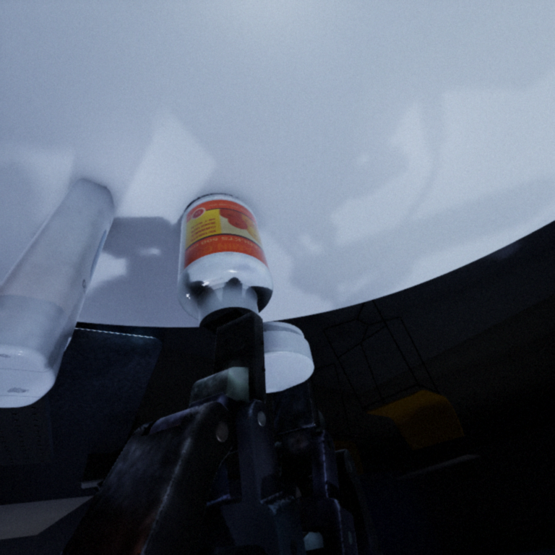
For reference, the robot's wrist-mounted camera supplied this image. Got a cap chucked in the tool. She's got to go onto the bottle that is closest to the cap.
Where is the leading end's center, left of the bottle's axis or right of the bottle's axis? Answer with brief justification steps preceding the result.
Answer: Leading end at (268, 343), bottle at (230, 326)
Gap along the axis ≈ 14.9 mm
Pushed straight on, it lands at (263, 319)
Its miss has a component of 33.4 px right
Scale that way ≈ 1.88 px/mm
Offset = 33.4 / 1.88 = 17.8 mm
Answer: right
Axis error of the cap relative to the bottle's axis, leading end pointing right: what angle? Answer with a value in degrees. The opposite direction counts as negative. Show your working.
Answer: Leading end at (268, 343)
10 mm back along its center line: (270, 362)
If it were straight, that would be at (272, 362)
The difference has a component of 1.7 px left
At about 2.1 px/mm, that's 1.7 / 2.1 = 0.8 mm
Its rear end leans asin(0.8 / 10) = 5° that way, so its leading end points right
Answer: +5
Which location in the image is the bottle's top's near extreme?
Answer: (226, 307)
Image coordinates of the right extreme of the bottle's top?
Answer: (260, 320)
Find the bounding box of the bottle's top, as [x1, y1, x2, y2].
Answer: [198, 306, 260, 342]
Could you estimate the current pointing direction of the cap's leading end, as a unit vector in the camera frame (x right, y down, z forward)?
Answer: [-0.13, -0.70, 0.71]
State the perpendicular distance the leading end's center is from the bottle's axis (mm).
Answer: 17.8
